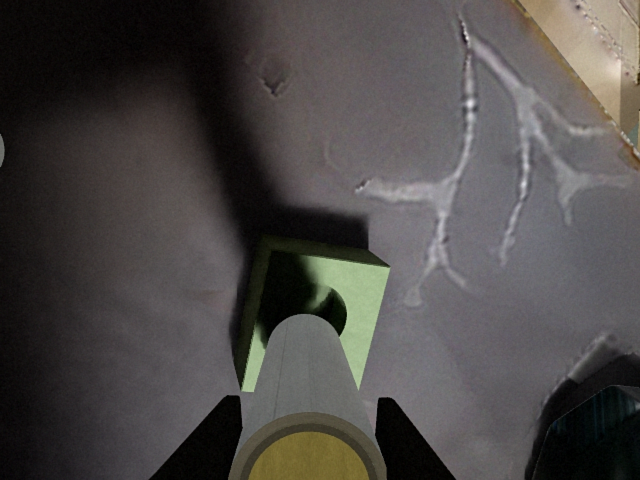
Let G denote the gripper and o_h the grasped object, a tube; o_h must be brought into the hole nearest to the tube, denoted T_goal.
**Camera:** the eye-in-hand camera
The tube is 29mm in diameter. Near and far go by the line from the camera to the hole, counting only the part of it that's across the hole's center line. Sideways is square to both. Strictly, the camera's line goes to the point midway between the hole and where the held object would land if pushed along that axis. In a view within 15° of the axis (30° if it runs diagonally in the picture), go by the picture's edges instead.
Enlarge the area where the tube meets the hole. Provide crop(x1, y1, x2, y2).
crop(100, 130, 450, 480)
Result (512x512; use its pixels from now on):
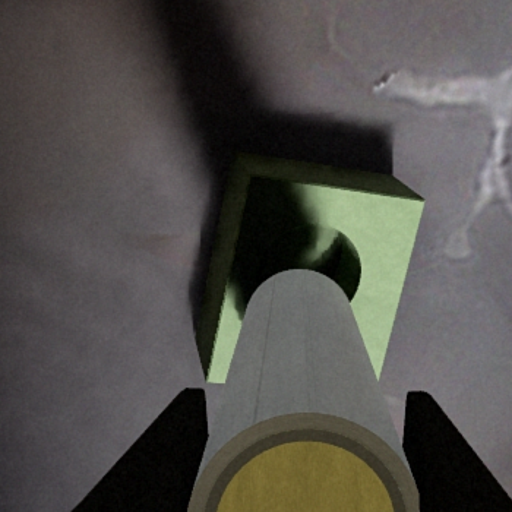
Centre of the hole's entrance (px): [308, 276]
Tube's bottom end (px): [299, 323]
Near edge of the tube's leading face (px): [272, 276]
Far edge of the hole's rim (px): [333, 318]
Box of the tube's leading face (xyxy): [244, 269, 353, 377]
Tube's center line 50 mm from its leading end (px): [300, 380]
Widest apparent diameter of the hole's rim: 112 px
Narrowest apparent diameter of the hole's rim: 99 px
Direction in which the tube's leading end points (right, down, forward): [-0.04, -0.02, 1.00]
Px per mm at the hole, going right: 3.7
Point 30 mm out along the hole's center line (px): [341, 327]
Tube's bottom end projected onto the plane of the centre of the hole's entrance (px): [294, 315]
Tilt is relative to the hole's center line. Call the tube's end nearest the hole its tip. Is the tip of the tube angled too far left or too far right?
Too far right
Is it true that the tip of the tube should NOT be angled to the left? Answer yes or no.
no
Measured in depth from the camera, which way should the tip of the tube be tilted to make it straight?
Toward the camera
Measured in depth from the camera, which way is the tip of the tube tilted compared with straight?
Away from the camera
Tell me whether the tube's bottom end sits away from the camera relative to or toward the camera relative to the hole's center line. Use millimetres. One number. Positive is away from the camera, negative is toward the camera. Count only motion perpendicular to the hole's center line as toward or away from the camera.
7.7
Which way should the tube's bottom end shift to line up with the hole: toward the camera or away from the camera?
Toward
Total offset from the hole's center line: 11.5 mm
